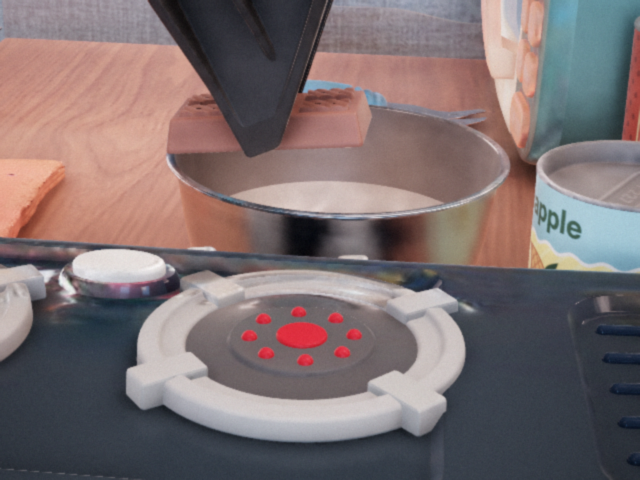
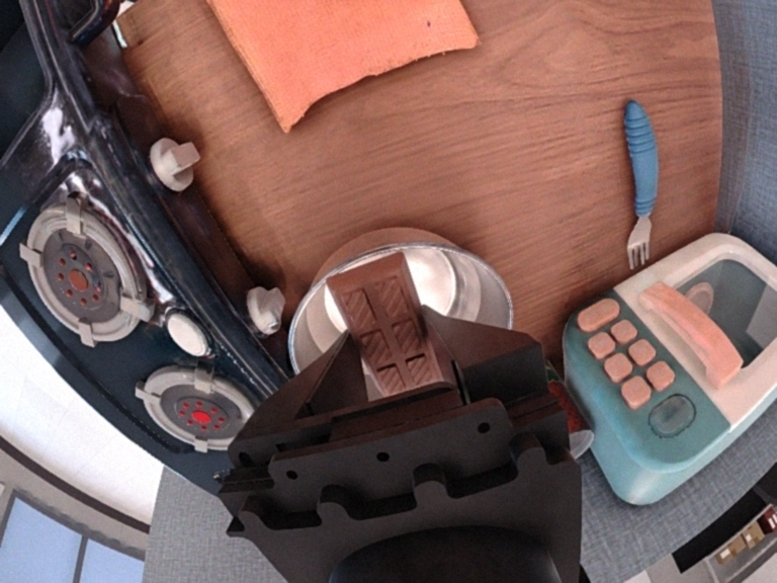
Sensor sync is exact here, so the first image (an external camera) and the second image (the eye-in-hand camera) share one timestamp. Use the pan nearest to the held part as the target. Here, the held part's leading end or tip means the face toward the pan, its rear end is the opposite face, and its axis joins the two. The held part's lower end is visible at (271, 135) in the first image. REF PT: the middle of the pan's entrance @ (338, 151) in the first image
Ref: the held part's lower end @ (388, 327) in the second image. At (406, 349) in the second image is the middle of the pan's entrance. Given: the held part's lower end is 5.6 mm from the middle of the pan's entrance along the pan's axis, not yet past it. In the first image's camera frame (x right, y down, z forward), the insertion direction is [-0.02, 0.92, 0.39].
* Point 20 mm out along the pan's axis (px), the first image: (340, 96)
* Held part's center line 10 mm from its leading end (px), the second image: (391, 339)
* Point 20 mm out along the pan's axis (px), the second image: (414, 378)
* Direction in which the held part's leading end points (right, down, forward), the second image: [-0.13, -0.46, 0.88]
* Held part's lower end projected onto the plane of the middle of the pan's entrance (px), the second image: (386, 319)
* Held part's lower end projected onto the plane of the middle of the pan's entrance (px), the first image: (271, 150)
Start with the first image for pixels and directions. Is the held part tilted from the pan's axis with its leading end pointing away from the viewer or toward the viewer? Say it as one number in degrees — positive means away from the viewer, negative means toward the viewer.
-1
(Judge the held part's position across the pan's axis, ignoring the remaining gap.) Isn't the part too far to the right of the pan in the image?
No
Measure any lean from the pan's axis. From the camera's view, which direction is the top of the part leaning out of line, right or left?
Left
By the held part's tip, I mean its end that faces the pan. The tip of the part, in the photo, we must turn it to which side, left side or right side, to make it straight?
left
